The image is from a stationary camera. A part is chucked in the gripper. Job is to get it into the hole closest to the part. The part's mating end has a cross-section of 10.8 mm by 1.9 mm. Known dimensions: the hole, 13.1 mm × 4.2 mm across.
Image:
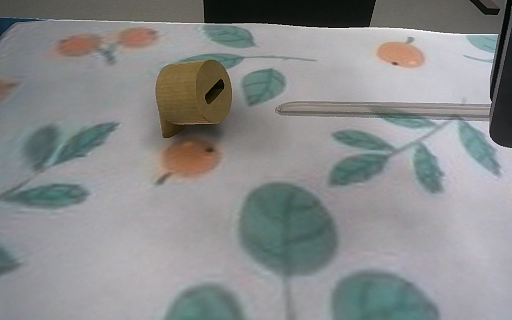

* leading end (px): (276, 108)
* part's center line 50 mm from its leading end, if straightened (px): (457, 100)
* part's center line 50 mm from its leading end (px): (457, 114)
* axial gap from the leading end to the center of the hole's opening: 26.5 mm
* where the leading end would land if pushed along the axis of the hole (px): (207, 110)
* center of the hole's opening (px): (215, 91)
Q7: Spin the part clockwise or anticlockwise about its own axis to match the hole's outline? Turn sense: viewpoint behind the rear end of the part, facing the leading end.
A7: anticlockwise
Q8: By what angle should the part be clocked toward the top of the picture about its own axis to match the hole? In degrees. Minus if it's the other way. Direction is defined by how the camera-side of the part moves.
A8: -14.2
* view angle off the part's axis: 66.3 degrees
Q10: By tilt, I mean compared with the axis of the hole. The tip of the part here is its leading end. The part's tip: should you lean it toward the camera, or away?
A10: away
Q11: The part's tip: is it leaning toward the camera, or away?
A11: toward
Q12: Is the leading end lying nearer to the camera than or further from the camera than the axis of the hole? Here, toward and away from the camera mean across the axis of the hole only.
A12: nearer
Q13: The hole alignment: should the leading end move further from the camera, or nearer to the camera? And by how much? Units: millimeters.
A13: further, 5.3 mm
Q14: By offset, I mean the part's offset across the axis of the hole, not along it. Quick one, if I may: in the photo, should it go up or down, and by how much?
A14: Up, 6.5 mm
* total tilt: 4.8 degrees
